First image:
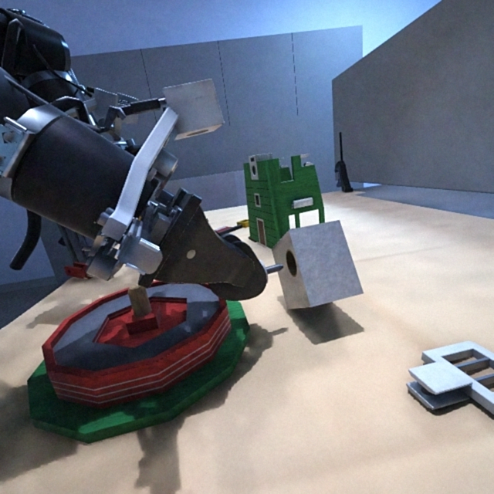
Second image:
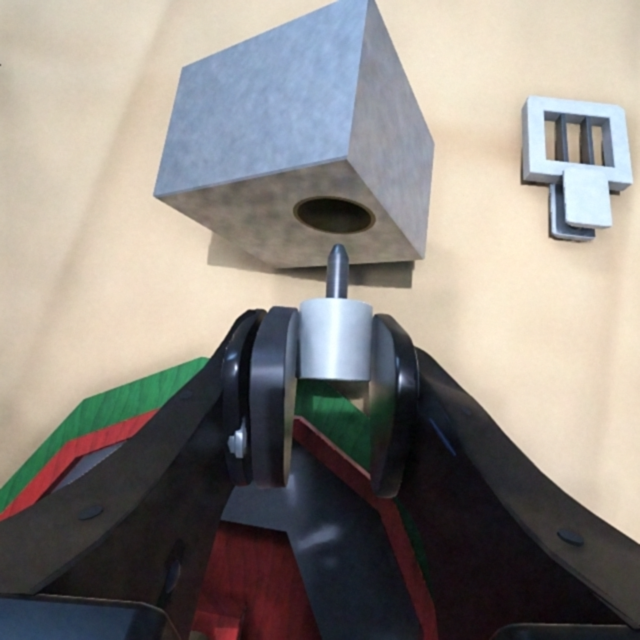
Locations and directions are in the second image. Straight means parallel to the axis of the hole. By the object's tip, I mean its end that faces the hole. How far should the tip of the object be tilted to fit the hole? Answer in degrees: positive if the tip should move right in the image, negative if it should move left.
+5°
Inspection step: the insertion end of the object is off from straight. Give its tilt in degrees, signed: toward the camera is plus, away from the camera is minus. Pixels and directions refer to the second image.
2°
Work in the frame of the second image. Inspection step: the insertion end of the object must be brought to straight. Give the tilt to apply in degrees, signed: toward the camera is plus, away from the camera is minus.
-2°
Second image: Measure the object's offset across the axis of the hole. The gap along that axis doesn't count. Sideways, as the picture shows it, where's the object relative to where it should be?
Too far right
